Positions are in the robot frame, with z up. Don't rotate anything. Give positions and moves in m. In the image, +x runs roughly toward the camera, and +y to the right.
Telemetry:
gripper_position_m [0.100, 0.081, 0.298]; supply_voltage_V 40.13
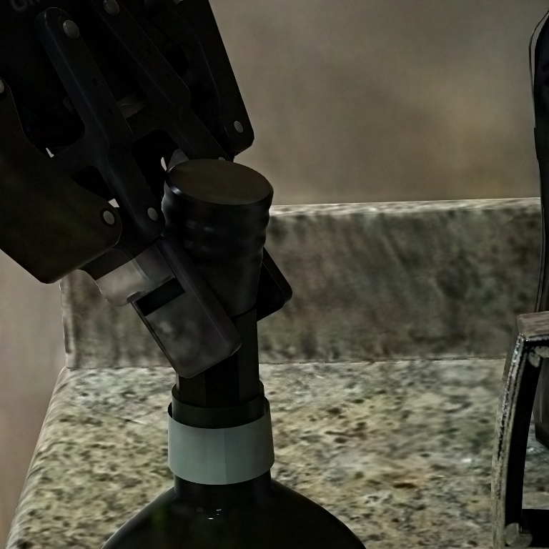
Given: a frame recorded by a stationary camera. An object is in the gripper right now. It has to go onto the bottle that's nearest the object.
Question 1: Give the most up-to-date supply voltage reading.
40.13 V
